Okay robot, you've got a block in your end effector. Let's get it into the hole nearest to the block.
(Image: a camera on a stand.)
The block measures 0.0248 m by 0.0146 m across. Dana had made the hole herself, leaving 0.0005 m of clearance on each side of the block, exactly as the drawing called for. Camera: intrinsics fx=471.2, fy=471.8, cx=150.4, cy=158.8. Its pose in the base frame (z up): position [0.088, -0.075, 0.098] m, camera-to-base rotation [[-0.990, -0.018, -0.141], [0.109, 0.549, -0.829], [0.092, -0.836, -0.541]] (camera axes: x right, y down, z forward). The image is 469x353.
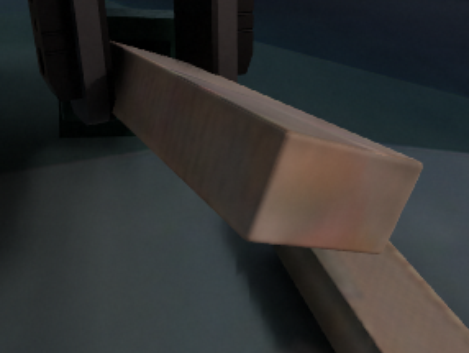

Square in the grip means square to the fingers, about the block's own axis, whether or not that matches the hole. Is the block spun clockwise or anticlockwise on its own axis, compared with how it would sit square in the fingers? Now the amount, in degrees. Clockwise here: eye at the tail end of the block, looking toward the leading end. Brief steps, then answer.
Across its leading end, its midline runs from [135, 104] to [151, 51]
Square in the fingers, that would run from [144, 105] to [141, 51]
So it's rolled about 21° clockwise
So: 21° clockwise

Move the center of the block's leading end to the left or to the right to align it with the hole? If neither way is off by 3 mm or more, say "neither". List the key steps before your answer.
Leading end at [143, 78], hole at [128, 65]
Gap along the axis ≈ 20.1 mm
Pushed straight in, it lands at [129, 65]
Its miss has a component of 1.3 px to the right
Scale that way ≈ 3.23 px/mm
Offset = 1.3 / 3.23 = 0.4 mm
So: neither

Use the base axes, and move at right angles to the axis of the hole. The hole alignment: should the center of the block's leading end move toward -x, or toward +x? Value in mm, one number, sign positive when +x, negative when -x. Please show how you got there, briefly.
Move to the right ≈ -0.4 mm, along [-0.99, -0.10, 0.05]
Move toward the bottom of the picture ≈ 0.2 mm, along [-0.07, 0.20, -0.98]
x: -0.4 × -0.99 + 0.2 × -0.07 = 0.4 mm
So: 0.4

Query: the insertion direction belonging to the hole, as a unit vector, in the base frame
[0.09, -0.97, -0.21]

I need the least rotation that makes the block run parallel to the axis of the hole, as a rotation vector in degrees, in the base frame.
[0, 2, -8]

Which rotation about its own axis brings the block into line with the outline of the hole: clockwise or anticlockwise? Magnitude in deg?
15° anticlockwise

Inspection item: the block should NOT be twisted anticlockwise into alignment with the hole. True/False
False

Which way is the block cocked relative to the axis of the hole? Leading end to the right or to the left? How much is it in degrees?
8° left

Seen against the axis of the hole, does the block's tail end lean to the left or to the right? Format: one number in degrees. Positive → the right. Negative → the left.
8

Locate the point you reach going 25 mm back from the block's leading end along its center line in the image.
[181, 102]

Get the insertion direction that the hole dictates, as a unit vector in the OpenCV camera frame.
[-0.22, -0.36, 0.91]

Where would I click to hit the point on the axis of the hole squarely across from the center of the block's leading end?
[141, 79]
